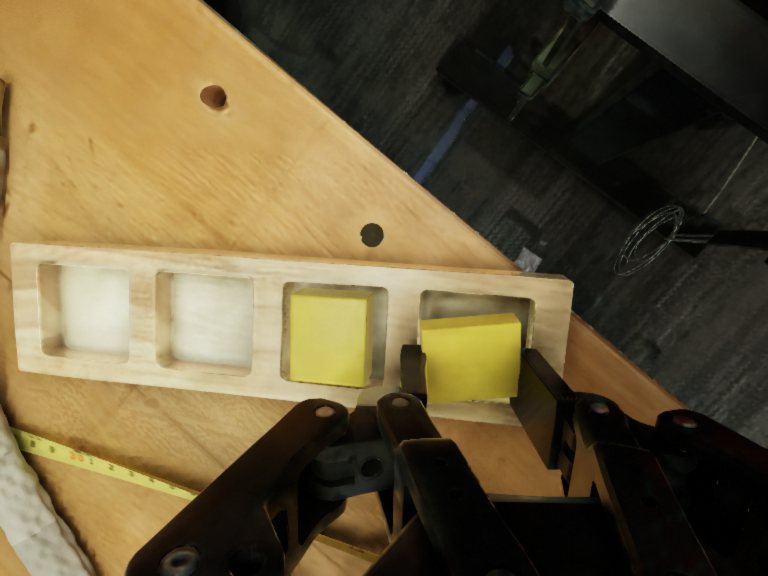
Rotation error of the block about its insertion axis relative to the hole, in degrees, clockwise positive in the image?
-8
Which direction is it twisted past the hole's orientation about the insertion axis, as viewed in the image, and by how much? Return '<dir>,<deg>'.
counterclockwise,8
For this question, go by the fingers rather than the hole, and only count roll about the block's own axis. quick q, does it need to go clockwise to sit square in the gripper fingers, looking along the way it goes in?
yes
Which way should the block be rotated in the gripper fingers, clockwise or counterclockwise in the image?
Clockwise
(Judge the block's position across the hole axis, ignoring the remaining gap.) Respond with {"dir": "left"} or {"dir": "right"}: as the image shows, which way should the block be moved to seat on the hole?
{"dir": "right"}
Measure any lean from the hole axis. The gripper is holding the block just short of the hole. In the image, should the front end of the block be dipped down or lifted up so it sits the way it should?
down
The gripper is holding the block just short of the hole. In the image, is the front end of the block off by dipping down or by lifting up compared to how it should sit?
up
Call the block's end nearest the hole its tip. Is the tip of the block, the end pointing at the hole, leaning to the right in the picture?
No
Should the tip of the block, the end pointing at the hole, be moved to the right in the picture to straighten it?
Yes
